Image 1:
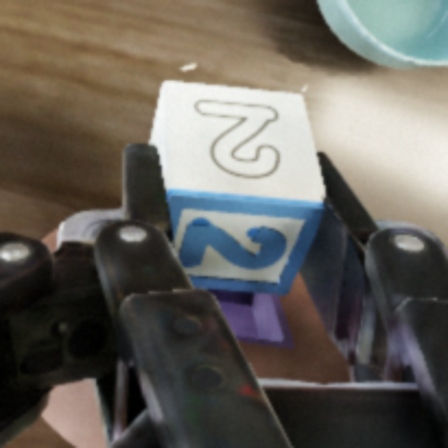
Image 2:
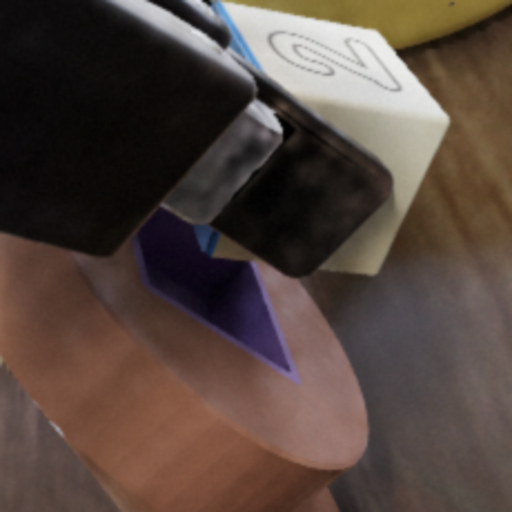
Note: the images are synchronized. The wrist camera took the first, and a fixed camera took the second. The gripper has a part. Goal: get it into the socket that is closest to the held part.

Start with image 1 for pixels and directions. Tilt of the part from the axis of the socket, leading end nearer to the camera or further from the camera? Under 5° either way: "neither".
further
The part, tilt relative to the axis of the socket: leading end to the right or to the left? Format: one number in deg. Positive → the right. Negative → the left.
-4
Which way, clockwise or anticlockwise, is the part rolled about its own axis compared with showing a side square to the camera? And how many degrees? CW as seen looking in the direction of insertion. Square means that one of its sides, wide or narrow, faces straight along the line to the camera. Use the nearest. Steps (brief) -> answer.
Across its leading end, its midline runs from (143, 224) to (278, 235)
Square to the camera, that would run from (146, 208) to (277, 253)
So it's rolled about 18° anticlockwise
Answer: 18° anticlockwise
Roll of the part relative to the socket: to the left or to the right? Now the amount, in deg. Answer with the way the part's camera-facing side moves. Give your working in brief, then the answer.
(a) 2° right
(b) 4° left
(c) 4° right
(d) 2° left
Across its leading end, its midline runs from (143, 224) to (278, 235)
Matched to the socket, that would run from (143, 221) to (278, 239)
So it's rolled about 4° to the right
Answer: c
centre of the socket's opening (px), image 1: (201, 288)
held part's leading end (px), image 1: (211, 230)
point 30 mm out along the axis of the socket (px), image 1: (225, 167)
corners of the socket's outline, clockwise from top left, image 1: (132, 243), (260, 261), (284, 342), (131, 321)
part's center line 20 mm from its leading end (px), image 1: (230, 170)
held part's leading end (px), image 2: (264, 214)
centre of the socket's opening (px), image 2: (205, 271)
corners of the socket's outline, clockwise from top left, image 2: (121, 173), (249, 260), (293, 375), (149, 284)
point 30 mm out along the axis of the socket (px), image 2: (331, 153)
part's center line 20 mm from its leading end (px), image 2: (307, 113)
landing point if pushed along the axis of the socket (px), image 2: (205, 270)
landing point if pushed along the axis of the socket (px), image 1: (200, 288)
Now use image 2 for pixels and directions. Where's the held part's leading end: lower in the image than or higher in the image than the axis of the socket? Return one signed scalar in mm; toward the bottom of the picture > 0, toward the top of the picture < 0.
-0.1
